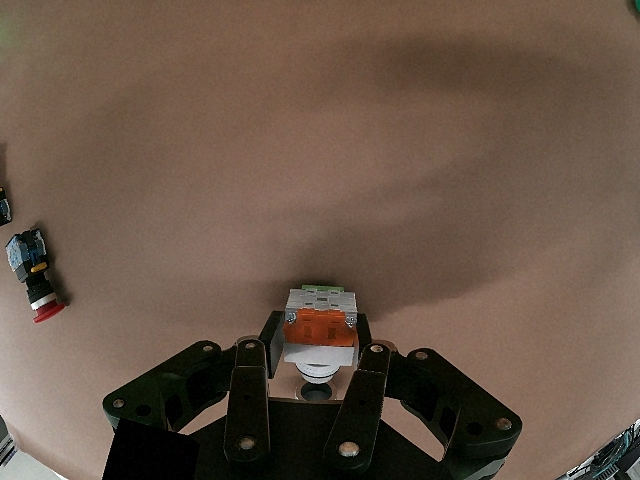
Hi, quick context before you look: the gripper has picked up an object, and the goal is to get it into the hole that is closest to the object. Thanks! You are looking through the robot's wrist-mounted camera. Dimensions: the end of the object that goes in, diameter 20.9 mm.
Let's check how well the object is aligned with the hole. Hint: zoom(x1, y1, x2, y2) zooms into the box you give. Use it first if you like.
zoom(250, 280, 420, 450)
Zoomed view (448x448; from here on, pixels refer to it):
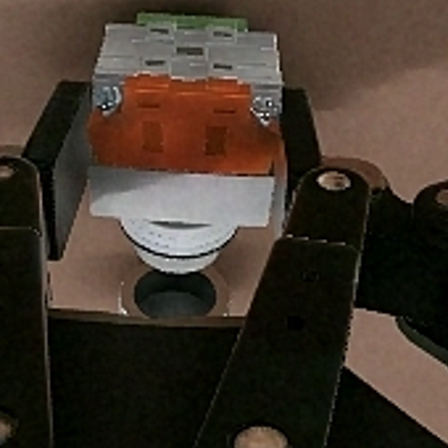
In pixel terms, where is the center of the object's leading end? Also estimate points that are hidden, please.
[177, 241]
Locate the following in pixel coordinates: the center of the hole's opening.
[175, 294]
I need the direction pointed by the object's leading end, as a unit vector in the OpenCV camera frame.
[-0.05, 0.93, 0.36]
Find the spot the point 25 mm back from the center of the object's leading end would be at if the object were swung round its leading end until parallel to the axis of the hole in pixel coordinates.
[181, 159]
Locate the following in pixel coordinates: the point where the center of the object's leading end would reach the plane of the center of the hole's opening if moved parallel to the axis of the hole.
[174, 299]
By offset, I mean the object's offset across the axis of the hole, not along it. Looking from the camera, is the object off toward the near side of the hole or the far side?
Near side
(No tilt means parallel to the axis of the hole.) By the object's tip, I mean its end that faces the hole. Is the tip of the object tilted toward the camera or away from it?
away
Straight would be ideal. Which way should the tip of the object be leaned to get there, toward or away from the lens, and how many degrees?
Toward the lens, 4°
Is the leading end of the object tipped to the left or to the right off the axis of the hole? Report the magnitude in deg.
1 degree left
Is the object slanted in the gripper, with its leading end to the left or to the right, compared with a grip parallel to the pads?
Left
